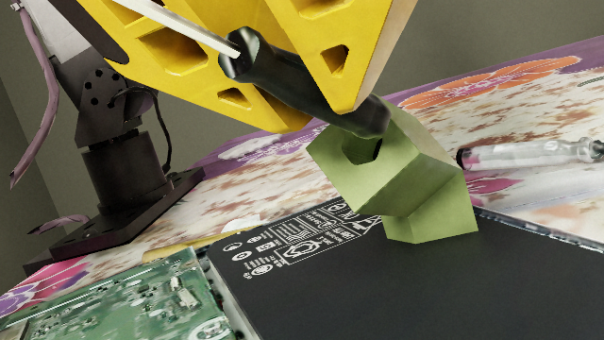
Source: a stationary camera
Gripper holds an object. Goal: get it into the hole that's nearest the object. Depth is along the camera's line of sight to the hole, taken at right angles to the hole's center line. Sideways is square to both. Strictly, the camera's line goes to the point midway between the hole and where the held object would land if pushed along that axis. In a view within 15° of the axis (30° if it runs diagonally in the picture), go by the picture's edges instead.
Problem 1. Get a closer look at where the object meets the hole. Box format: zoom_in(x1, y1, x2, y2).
zoom_in(300, 40, 500, 240)
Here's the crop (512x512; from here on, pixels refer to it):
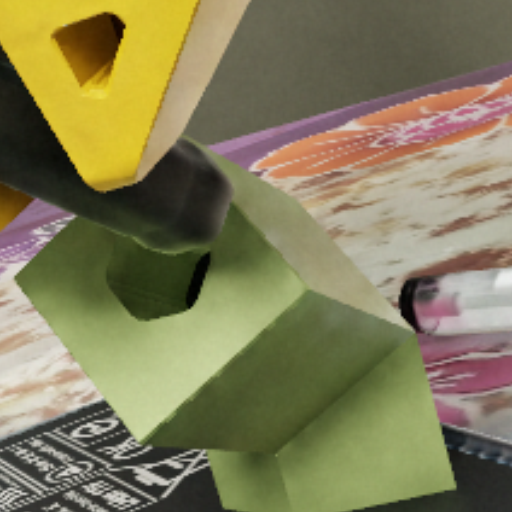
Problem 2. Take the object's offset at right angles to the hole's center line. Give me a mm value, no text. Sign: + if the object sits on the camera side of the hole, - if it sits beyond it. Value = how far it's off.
5.4
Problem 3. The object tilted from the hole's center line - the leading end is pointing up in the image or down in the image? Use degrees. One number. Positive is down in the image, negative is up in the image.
1
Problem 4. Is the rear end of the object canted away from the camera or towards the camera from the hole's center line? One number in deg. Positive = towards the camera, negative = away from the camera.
-7
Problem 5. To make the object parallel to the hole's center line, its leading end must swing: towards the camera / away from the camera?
away
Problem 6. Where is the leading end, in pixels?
x=194, y=207
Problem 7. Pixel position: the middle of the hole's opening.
x=157, y=265
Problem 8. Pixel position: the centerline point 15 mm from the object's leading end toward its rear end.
x=114, y=167
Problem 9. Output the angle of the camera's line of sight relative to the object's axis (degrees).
31
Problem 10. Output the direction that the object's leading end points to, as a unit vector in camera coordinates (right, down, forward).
[0.56, 0.16, 0.81]
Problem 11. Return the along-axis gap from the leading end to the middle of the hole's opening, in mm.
9.6
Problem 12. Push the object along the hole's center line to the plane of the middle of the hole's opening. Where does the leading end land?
x=228, y=223
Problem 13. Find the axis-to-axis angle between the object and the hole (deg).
7
